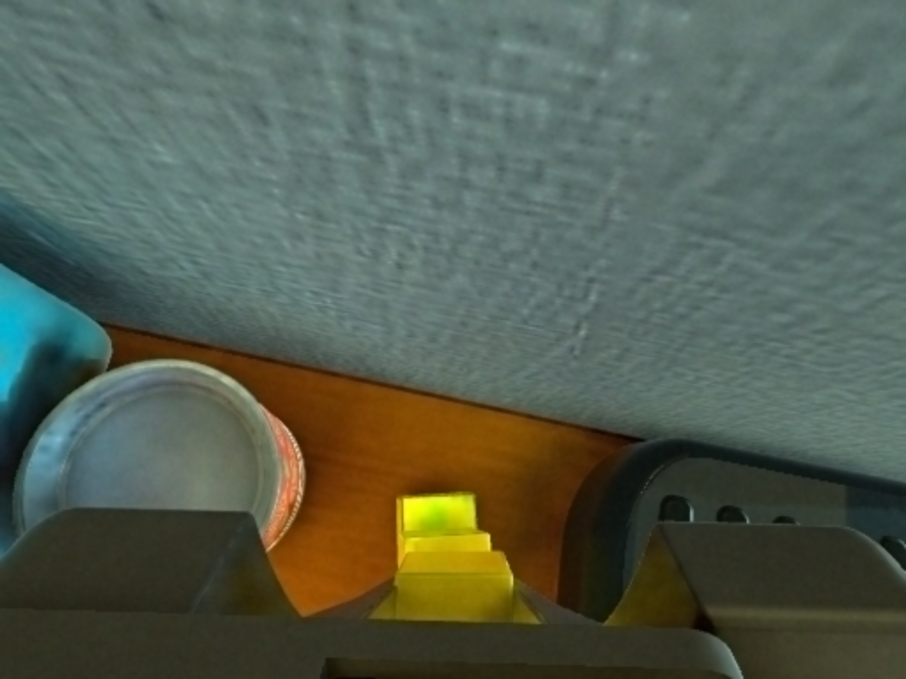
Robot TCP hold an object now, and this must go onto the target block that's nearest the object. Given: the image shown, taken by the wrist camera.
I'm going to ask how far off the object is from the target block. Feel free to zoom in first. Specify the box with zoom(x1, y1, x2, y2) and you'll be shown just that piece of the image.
zoom(320, 449, 550, 679)
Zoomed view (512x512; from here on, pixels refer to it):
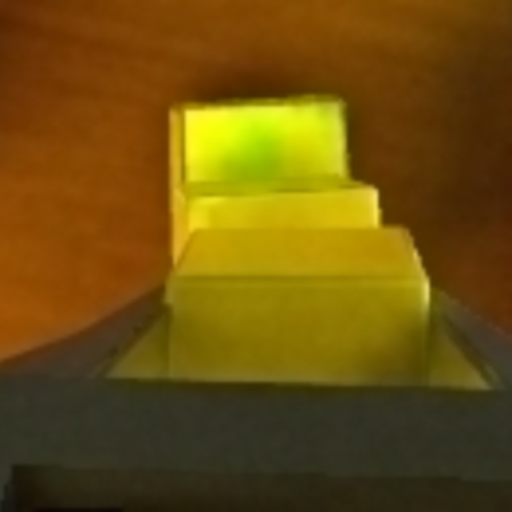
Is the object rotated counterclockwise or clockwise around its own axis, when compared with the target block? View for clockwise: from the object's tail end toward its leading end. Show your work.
Across its leading end, its midline runs from [188, 339] to [413, 340]
Matched to the target block, that would run from [188, 344] to [413, 334]
So it's rolled about 2° clockwise
So: Clockwise
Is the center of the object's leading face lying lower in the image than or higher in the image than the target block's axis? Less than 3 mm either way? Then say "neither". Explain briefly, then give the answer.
Leading end at [300, 339], target block at [288, 303]
Gap along the axis ≈ 14.3 mm
Pushed straight on, it lands at [284, 320]
Its miss has a component of 17.1 px down in the image
Scale that way ≈ 7.52 px/mm
Offset = 17.1 / 7.52 = 2.3 mm
So: neither
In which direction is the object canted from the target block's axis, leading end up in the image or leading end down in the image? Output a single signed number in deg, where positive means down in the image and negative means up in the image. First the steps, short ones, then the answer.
Leading end at [300, 339]
10 mm back along its center line: [300, 362]
If it were straight, that would be at [314, 355]
The difference has a component of 7.5 px down in the image
At about 8.77 px/mm, that's 7.5 / 8.77 = 0.9 mm
Its tail end leans asin(0.9 / 10) = 5° that way, so its leading end points up in the image
So: -5
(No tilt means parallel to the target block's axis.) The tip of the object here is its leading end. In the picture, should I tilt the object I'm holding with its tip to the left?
Yes
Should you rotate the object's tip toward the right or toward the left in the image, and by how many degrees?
Toward the left, 10°
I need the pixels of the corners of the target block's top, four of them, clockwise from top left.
[185, 195], [379, 183], [393, 412], [190, 432]
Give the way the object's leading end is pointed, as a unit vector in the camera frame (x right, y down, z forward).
[0.01, 0.19, 0.98]
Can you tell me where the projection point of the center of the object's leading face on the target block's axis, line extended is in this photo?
[305, 320]
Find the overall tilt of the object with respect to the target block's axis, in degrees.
11
